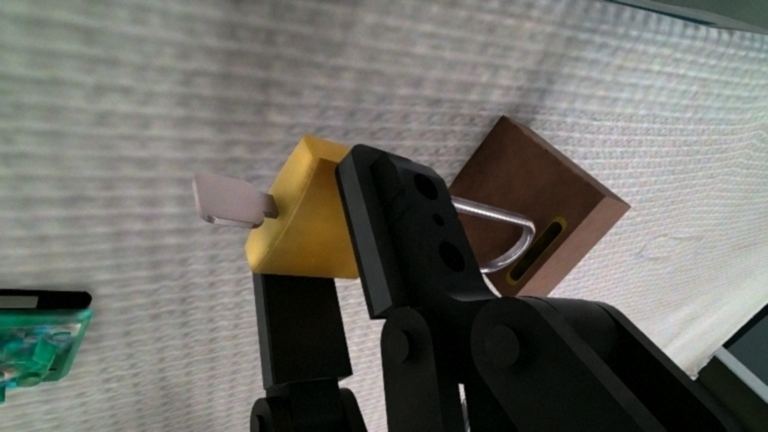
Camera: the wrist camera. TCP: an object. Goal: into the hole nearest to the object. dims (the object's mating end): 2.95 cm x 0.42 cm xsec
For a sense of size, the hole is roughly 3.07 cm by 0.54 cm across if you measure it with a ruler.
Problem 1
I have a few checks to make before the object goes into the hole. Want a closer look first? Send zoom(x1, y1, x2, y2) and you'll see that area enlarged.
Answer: zoom(270, 30, 670, 430)
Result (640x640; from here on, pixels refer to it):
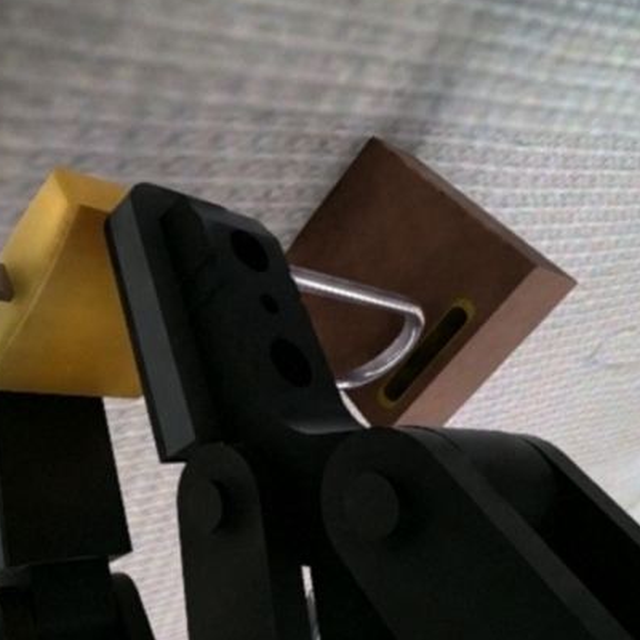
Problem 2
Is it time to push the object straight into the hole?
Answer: No. Turn the object 3° counterclockwise, as seen from its rear end. Then guide it straight in.
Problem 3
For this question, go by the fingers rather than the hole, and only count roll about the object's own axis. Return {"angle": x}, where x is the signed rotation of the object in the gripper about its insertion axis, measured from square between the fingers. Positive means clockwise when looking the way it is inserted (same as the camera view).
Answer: {"angle": -15}
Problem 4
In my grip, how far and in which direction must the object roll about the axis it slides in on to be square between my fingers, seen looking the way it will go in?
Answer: 15° clockwise
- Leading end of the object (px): [403, 351]
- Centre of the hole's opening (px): [423, 355]
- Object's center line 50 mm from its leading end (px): [263, 326]
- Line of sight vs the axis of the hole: 32°
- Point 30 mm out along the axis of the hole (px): [350, 341]
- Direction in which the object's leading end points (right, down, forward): [0.76, 0.15, 0.63]
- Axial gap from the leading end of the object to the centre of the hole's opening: 9.1 mm
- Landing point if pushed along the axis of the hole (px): [424, 355]
